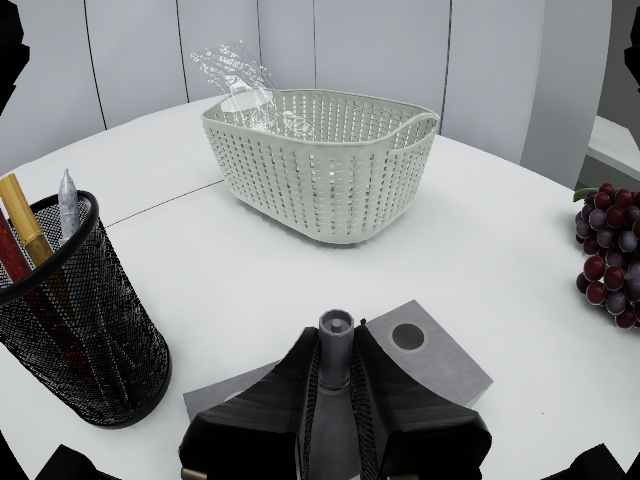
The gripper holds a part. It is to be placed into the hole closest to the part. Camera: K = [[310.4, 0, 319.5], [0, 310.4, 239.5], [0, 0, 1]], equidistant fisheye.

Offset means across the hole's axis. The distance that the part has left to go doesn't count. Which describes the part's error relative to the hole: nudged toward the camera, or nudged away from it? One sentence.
It's nudged toward the camera.

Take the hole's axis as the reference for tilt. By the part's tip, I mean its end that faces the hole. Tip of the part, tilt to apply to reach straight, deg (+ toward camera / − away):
-2°

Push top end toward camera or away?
toward
